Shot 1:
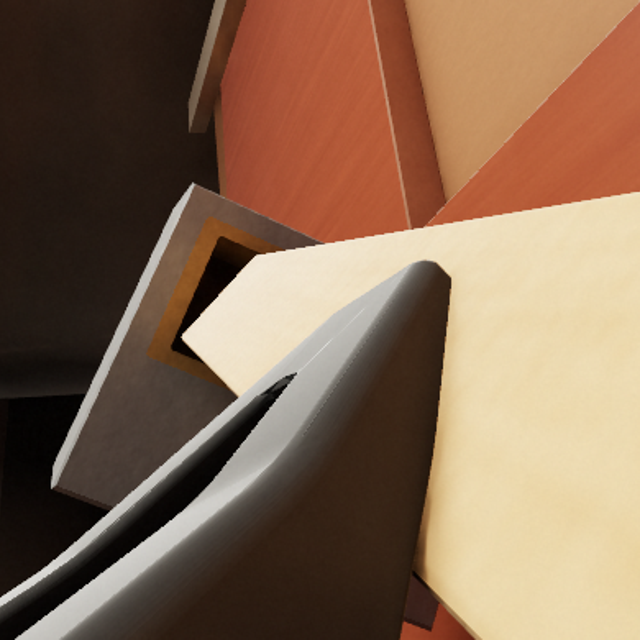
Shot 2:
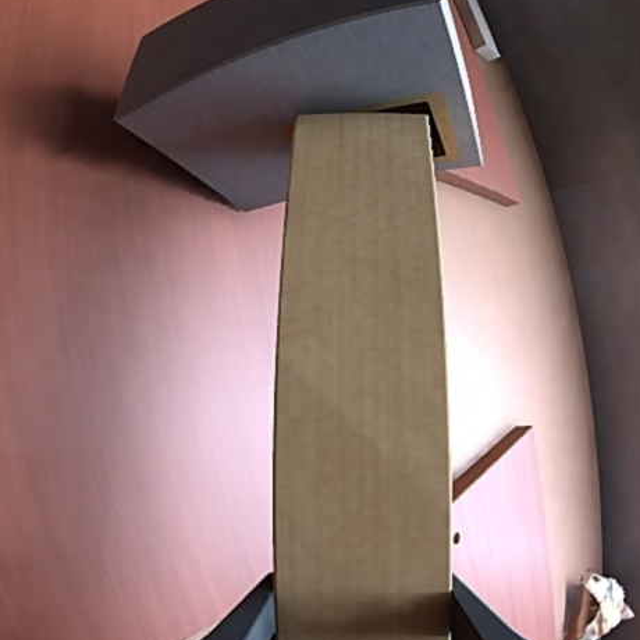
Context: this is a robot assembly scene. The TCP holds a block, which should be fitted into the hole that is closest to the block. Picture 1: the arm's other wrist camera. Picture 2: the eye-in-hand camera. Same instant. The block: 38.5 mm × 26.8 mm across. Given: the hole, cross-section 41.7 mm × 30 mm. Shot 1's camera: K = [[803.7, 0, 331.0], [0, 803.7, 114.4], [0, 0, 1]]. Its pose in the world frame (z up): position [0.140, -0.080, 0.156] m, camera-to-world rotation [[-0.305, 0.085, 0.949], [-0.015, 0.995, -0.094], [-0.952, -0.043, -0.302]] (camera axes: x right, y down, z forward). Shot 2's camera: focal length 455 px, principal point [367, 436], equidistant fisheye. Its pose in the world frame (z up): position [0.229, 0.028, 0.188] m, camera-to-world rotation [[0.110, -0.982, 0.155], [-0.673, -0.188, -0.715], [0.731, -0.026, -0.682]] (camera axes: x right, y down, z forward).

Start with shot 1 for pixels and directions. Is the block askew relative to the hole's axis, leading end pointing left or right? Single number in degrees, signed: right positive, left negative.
+3
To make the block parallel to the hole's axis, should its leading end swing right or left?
Left
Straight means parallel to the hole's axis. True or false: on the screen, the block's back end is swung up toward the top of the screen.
False
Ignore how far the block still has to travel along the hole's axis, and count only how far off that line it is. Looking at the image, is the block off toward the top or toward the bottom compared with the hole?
It's off toward the bottom of the image.
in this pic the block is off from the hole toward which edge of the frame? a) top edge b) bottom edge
b
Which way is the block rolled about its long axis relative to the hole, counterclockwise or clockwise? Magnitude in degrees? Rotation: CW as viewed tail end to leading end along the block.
Clockwise, 20°
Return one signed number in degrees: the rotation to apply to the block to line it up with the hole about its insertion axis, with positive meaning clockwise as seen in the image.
-20
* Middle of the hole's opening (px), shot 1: [271, 323]
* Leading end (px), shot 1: [275, 348]
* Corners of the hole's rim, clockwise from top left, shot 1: [219, 235], [363, 299], [323, 413], [169, 349]
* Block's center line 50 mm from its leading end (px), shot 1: [323, 371]
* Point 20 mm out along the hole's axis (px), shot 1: [291, 320]
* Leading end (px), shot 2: [361, 141]
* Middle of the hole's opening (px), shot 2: [374, 141]
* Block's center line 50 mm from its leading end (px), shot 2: [361, 277]
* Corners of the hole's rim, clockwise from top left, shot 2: [295, 131], [427, 100], [446, 155], [333, 176]
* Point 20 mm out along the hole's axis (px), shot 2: [376, 190]
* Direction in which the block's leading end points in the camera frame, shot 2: [-0.01, -0.99, 0.12]
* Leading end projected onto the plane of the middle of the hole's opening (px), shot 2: [361, 133]
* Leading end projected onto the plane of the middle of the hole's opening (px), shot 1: [271, 348]
